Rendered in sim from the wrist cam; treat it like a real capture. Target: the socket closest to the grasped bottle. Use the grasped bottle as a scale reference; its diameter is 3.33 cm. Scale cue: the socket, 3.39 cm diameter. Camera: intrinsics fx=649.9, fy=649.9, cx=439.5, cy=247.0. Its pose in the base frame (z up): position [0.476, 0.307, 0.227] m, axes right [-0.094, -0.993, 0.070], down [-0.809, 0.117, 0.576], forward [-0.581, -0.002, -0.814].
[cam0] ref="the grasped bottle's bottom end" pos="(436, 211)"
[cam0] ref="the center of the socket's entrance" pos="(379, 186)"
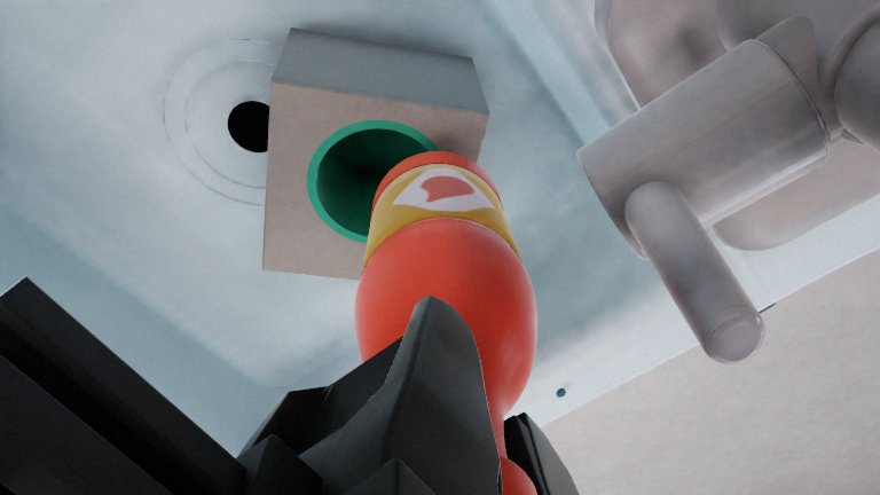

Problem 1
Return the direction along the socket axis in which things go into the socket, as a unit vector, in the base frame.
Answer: [0.00, 0.00, -1.00]
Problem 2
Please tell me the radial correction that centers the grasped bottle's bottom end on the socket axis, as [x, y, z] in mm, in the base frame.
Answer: [3.0, 14.7, 0.0]
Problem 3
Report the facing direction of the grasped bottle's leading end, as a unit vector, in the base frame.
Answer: [-0.21, -0.01, -0.98]
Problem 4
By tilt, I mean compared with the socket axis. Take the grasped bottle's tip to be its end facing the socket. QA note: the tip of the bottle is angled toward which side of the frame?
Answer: Right
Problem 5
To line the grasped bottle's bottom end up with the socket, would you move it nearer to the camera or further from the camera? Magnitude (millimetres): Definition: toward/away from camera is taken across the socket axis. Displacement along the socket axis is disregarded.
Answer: Nearer, 1.9 mm
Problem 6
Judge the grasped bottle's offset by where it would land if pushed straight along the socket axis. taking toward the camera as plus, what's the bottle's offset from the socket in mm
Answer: -1.9 mm
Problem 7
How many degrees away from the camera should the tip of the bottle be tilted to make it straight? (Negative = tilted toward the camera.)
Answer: -12°
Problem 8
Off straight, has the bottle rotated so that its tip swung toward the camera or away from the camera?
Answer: Away from the camera
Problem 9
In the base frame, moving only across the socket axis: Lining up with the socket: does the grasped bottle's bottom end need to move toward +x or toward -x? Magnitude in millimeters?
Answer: +x, 3.0 mm
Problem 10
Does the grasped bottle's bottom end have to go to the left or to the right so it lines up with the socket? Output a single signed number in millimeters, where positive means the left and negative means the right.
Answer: 14.9
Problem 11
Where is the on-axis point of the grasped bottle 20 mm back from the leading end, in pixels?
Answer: (439, 241)
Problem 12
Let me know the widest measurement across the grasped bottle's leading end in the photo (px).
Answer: 127 px
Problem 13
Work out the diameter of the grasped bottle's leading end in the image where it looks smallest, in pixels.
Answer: 119 px
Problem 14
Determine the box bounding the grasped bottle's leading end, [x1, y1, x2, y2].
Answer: [373, 149, 499, 269]
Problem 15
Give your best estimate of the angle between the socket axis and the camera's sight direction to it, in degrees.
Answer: 30°
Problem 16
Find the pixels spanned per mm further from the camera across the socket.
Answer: 3.2
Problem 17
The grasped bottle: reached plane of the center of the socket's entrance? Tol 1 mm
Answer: No
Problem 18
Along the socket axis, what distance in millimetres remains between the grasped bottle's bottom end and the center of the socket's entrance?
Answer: 11.8 mm
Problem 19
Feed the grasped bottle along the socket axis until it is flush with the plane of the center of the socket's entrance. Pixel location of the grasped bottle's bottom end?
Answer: (433, 189)
